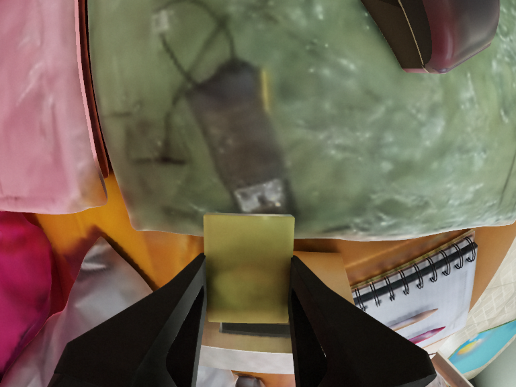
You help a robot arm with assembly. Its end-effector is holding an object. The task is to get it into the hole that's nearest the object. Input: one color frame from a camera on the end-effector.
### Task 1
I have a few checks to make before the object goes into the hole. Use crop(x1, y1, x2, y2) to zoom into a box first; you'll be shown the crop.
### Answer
crop(120, 147, 360, 387)
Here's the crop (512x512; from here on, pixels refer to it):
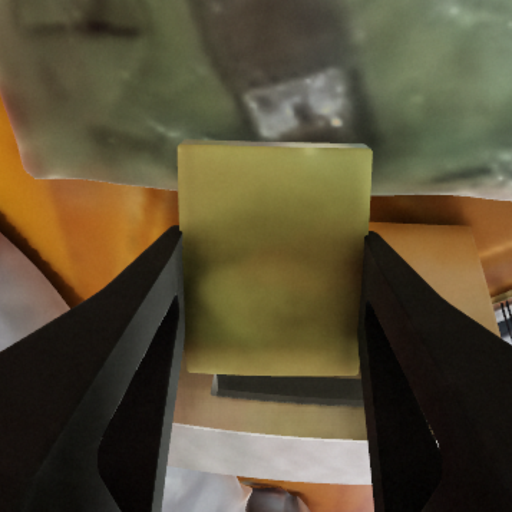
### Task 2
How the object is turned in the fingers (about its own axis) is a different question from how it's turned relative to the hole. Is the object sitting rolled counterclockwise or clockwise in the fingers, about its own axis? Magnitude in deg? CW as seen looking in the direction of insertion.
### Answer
0.1° counterclockwise
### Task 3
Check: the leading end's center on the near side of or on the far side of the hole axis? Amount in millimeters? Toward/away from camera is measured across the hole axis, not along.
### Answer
2.9 mm to the near side
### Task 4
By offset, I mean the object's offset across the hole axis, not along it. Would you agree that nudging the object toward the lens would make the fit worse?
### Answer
Yes
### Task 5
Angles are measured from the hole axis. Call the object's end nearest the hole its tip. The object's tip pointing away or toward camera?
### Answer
toward
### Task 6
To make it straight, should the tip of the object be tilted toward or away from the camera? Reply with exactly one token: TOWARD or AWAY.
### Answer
AWAY
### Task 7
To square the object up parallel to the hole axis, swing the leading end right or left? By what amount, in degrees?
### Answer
1.4° left
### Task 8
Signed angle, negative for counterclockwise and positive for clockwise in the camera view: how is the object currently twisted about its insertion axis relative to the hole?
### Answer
-5.1°
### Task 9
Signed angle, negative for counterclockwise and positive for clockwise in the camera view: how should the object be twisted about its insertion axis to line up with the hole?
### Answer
5.1°
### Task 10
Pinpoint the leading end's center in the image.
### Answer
(272, 368)
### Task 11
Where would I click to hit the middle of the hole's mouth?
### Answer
(291, 389)
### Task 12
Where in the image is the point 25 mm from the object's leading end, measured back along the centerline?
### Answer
(273, 266)
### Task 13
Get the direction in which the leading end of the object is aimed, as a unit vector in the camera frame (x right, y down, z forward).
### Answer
[-0.02, 1.00, 0.06]
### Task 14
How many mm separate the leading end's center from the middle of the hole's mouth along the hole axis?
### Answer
12.6 mm
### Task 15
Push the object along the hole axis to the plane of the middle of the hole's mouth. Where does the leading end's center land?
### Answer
(271, 398)
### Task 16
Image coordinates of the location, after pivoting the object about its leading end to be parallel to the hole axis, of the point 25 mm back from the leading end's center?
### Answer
(274, 295)
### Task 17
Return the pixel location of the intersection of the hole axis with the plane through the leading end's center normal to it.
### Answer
(293, 359)
